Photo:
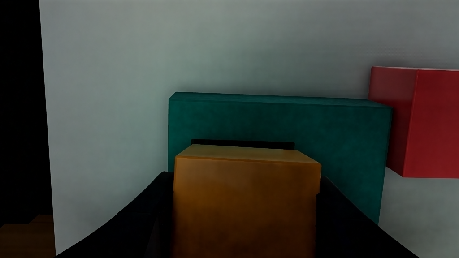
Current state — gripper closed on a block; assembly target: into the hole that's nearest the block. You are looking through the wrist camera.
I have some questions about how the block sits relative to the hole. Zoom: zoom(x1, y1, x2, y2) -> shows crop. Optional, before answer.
zoom(170, 88, 340, 258)
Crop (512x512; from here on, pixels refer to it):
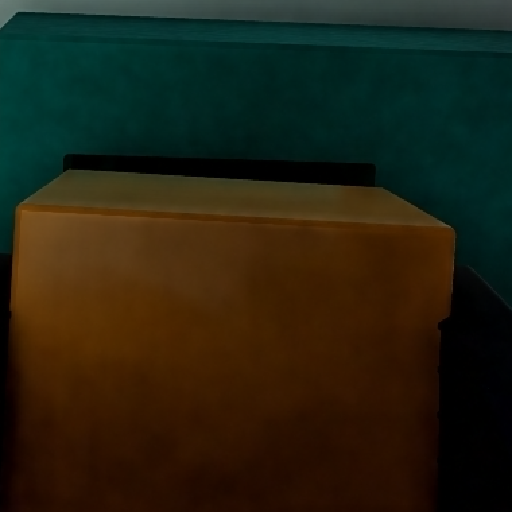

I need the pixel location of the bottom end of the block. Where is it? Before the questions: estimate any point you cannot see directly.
(217, 335)

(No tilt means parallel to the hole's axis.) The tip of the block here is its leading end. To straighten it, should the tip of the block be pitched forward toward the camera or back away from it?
The tip should be pitched forward toward the camera.

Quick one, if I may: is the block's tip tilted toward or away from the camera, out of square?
Away

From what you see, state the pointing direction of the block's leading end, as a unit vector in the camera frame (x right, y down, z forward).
[0.02, -0.04, 1.00]

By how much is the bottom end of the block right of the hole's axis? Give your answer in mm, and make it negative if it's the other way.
-0.3

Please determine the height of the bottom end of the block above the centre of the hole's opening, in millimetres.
9.3 mm

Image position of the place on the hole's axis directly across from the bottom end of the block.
(219, 333)

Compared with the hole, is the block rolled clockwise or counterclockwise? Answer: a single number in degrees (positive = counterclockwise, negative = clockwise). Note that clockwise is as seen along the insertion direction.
-1

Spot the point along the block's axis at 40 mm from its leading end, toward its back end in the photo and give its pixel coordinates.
(221, 435)

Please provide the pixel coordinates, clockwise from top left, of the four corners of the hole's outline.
(63, 153), (377, 163), (354, 451), (56, 444)

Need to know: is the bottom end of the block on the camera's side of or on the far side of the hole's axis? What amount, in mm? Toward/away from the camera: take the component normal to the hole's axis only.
Far side, 0.3 mm

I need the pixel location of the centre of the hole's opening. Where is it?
(214, 307)

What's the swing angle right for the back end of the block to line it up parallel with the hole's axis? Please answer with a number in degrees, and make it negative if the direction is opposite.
2

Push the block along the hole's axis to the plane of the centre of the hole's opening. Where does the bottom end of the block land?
(212, 309)

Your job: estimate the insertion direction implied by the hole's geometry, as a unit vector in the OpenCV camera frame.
[-0.04, -0.20, 0.98]

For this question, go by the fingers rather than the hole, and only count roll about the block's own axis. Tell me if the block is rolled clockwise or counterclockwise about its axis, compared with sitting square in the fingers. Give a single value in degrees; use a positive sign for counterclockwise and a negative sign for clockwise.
-1
